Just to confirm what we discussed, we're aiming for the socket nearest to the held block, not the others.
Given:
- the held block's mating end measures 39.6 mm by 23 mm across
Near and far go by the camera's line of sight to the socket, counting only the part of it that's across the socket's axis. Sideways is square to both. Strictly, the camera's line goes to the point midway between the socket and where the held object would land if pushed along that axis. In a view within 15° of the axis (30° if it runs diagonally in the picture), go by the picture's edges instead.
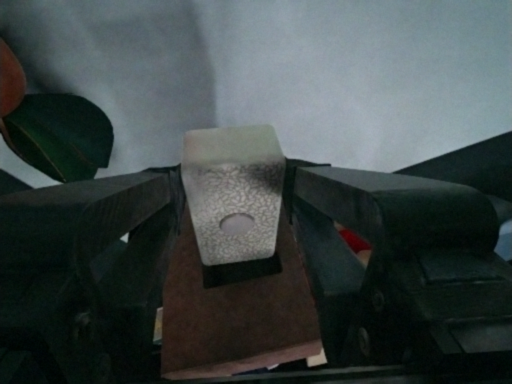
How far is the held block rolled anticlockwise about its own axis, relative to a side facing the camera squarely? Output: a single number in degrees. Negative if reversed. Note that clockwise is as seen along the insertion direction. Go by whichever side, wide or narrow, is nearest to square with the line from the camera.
1.2

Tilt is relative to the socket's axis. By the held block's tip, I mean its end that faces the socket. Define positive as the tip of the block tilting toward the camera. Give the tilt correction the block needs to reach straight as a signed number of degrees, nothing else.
-1.9

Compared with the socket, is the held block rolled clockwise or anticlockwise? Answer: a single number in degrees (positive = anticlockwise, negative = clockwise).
-1.4

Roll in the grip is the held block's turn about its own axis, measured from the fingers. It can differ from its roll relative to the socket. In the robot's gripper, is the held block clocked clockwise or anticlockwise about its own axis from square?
Anticlockwise

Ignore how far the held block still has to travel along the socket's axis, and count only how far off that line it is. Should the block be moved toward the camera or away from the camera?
toward the camera

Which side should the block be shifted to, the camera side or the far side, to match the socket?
The camera side, 6 mm.

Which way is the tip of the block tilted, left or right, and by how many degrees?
Left, 8.4 degrees

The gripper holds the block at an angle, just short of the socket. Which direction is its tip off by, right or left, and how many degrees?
Left, 8.4 degrees

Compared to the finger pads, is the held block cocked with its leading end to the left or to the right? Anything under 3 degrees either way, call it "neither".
neither

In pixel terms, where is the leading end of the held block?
(236, 244)

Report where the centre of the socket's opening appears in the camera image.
(240, 257)

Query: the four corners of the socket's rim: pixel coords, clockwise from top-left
(200, 244), (272, 228), (283, 272), (203, 289)

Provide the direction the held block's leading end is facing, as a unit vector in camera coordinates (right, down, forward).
[0.00, 0.67, 0.74]

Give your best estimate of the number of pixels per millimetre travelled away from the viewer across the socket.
1.6

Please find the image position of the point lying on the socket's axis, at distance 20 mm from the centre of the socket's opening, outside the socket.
(233, 241)

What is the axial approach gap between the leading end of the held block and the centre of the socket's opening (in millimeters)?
6 mm

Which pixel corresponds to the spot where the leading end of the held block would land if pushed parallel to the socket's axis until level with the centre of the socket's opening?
(238, 248)

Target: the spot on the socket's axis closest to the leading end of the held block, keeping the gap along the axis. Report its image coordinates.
(238, 253)

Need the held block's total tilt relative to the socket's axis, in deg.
8.6 degrees
